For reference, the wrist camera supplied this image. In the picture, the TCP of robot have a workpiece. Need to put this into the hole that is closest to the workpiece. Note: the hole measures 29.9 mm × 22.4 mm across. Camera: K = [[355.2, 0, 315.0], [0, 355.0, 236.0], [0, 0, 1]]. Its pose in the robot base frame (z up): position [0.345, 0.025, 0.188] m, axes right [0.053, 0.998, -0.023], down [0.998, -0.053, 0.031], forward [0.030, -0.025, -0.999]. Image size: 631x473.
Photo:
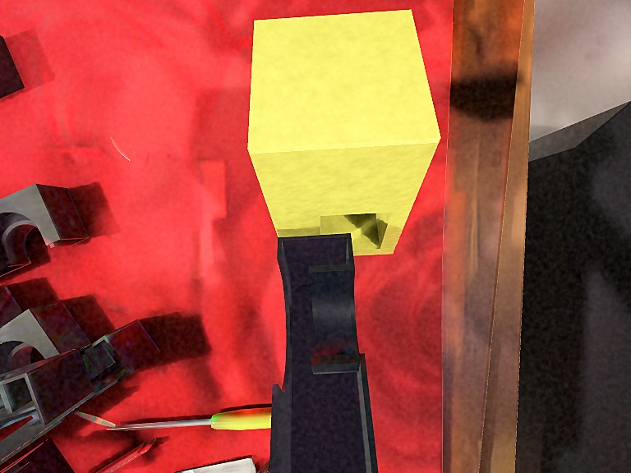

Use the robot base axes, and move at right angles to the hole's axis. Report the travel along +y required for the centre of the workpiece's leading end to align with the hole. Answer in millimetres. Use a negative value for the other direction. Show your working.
Move right ≈ 12.7 mm, along [-0.01, 1.00, 0.03]
Move to the far side ≈ 5.6 mm, along [0.44, 0.03, -0.90]
y: 12.7 × 1.0 + 5.6 × 0.03 = 12.9 mm
So: 12.9
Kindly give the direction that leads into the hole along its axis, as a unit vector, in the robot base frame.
[-0.90, 0.00, -0.44]
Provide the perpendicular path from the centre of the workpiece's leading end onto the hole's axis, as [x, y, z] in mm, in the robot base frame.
[2.3, 12.9, -4.7]
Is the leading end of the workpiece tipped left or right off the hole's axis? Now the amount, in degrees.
left, 1°
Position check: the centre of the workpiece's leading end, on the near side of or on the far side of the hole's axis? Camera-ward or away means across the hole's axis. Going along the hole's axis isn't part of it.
near side
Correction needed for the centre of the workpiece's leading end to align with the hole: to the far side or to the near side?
far side
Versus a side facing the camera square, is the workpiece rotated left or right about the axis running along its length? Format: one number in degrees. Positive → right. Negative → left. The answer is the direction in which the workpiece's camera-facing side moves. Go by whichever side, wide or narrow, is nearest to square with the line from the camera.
-2
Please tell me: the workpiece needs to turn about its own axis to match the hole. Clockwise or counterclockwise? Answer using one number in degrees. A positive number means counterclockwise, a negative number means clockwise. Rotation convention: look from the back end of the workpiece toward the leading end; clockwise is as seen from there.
0
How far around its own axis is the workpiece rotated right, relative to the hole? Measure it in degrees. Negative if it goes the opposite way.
0
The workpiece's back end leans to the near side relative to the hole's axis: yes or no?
yes
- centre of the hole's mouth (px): (352, 234)
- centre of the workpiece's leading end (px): (316, 261)
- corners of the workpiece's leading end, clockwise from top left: (277, 237), (350, 232), (348, 281), (289, 284)
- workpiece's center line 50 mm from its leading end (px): (324, 438)
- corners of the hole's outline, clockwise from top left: (319, 216), (391, 212), (380, 248), (322, 251)
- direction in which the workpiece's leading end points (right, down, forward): [-0.03, -0.81, 0.59]
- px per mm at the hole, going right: 2.9
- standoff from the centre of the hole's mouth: 11.3 mm
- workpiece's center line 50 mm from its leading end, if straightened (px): (324, 438)
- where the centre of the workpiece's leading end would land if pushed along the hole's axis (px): (315, 229)
